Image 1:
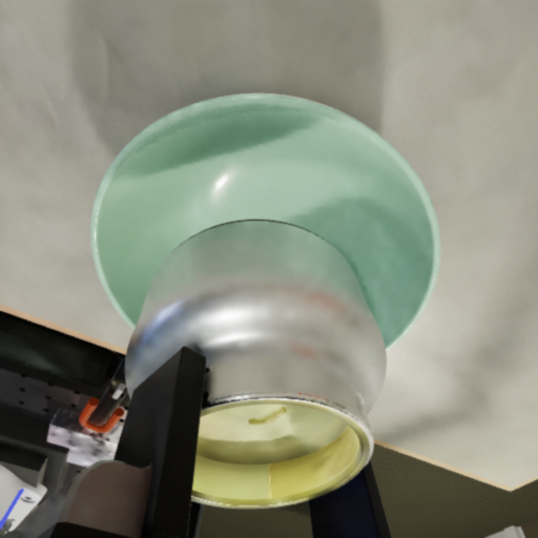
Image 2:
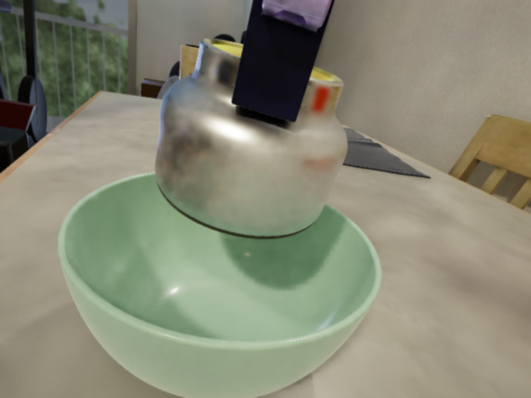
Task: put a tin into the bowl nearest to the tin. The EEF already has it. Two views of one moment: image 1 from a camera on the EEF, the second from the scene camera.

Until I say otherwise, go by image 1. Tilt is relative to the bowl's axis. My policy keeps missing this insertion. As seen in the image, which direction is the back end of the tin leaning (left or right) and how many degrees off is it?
Right, 8 degrees

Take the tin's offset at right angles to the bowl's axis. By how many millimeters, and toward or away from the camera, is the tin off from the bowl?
1.7 mm toward the camera.

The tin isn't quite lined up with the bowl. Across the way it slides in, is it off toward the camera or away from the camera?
toward

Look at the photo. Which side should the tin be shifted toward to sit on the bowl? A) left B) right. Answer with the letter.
B

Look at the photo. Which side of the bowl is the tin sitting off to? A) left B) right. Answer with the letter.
A

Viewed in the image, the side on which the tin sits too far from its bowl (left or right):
Left
